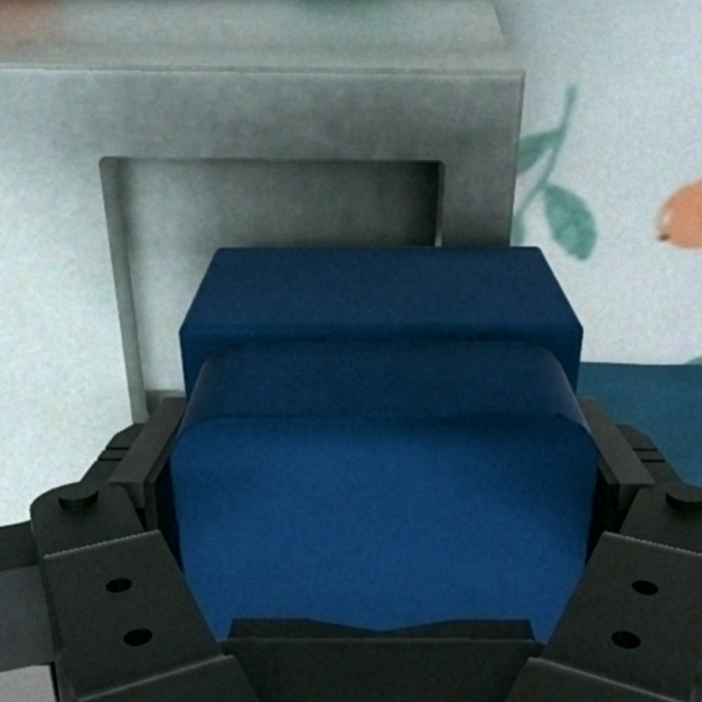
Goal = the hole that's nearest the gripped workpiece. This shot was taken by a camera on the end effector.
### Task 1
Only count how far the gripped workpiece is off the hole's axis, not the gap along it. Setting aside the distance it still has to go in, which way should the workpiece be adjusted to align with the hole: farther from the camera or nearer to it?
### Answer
Nearer
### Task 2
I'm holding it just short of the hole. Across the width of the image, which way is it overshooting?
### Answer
To the right.
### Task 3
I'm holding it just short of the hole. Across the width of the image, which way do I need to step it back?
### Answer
To the left.
